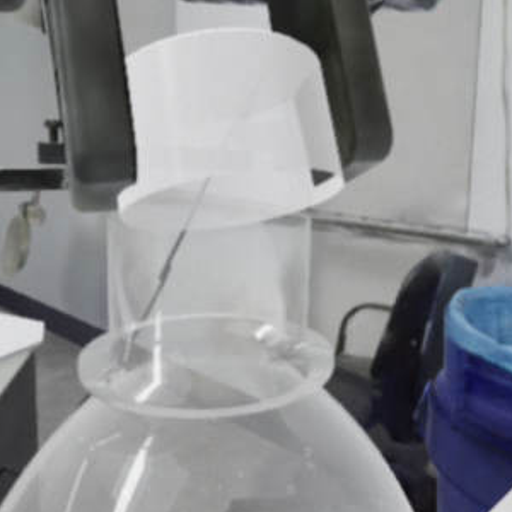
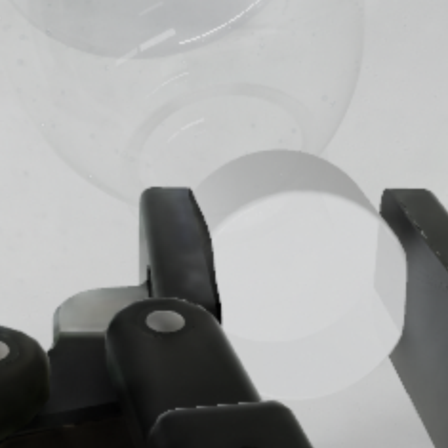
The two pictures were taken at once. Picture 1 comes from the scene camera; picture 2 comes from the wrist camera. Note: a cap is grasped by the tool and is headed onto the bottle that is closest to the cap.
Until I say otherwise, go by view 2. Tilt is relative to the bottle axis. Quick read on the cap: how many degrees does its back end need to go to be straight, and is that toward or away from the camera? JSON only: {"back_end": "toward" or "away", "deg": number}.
{"back_end": "away", "deg": 22.3}
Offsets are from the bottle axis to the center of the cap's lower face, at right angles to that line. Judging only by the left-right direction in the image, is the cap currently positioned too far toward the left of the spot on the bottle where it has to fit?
No
